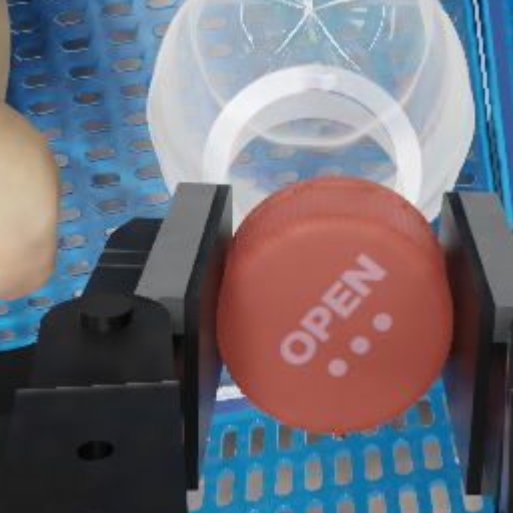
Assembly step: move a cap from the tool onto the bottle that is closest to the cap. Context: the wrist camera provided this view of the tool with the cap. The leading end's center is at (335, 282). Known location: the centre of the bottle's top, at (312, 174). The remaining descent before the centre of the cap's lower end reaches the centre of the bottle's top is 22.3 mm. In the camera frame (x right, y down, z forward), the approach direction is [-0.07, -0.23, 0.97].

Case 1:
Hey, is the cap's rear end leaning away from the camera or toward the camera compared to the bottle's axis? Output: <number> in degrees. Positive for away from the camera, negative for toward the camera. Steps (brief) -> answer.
If it were straight, the cap would be seen about 23° from end-on
It's seen about 22° from end-on
Its rear end leans 23 - 22 = 1° toward the camera, so its leading end points away from the camera
So: -1
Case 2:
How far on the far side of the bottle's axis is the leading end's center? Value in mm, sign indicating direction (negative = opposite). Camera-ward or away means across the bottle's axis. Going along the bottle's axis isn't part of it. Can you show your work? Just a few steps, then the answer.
Leading end at (335, 282), bottle at (312, 174)
Gap along the axis ≈ 22.3 mm
Pushed straight on, it lands at (332, 223)
Its miss has a component of 49.7 px away from the camera
Scale that way ≈ 6.5 px/mm
Offset = 49.7 / 6.5 = 7.6 mm
So: 7.6
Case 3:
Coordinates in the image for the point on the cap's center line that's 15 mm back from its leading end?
(335, 329)
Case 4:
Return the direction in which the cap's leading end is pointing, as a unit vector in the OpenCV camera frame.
[-0.05, -0.21, 0.98]
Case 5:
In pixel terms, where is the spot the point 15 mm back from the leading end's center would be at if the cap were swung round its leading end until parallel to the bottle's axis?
(337, 332)
